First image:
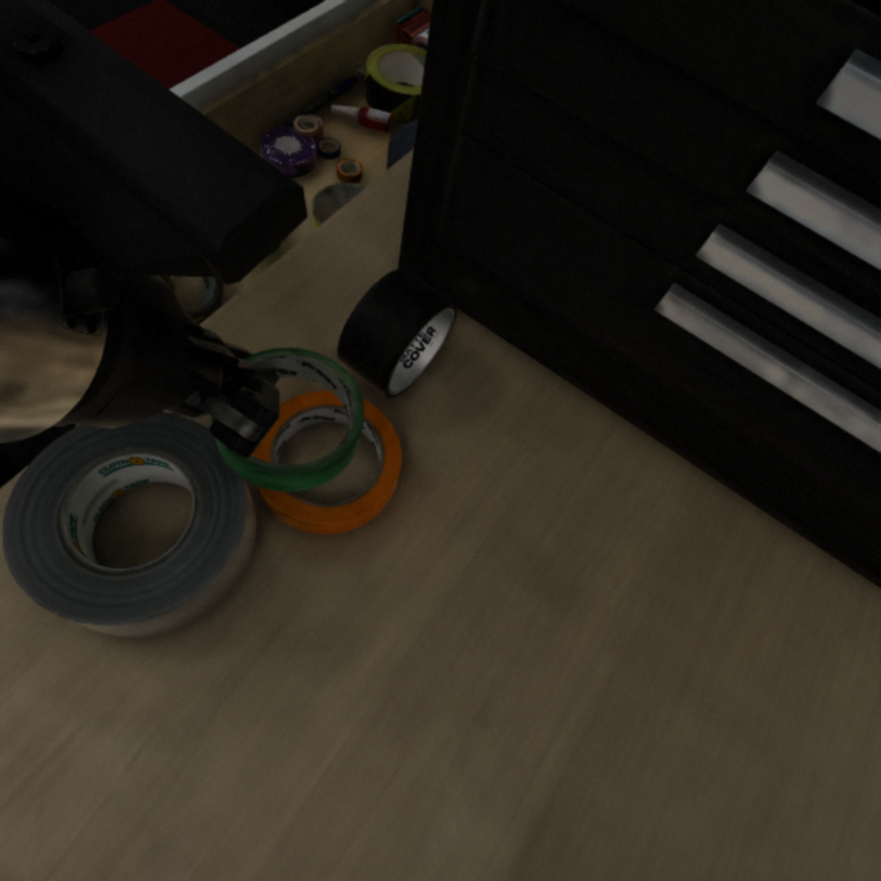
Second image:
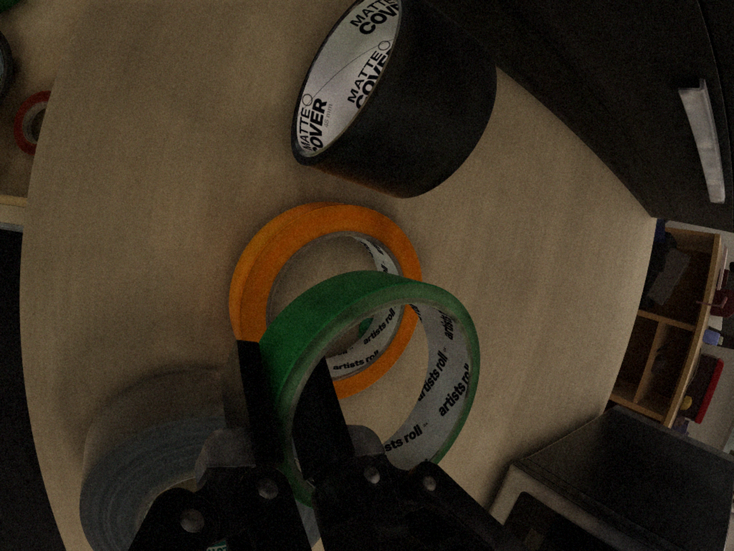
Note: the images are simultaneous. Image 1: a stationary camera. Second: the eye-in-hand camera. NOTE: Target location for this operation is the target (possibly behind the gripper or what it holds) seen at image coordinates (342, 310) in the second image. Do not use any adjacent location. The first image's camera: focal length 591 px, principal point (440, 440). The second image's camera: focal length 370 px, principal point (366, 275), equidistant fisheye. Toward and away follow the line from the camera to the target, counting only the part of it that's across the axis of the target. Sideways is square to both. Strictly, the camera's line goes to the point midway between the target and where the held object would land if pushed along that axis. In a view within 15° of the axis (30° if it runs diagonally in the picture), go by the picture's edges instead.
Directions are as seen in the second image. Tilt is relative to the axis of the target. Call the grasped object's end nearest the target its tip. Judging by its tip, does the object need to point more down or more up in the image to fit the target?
up
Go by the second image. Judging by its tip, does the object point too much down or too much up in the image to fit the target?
down
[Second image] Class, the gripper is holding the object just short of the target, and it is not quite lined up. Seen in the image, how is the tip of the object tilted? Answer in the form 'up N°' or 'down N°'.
down 3°
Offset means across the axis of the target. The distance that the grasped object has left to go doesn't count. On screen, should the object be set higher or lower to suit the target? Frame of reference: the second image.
higher
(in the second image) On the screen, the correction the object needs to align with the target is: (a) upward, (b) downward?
(a) upward
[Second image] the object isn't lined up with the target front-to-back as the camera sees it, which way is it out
forward, toward the camera
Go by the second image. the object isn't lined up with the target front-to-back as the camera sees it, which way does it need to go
back, away from the camera
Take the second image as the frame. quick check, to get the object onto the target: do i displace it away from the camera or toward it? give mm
away from the camera, 6.1 mm
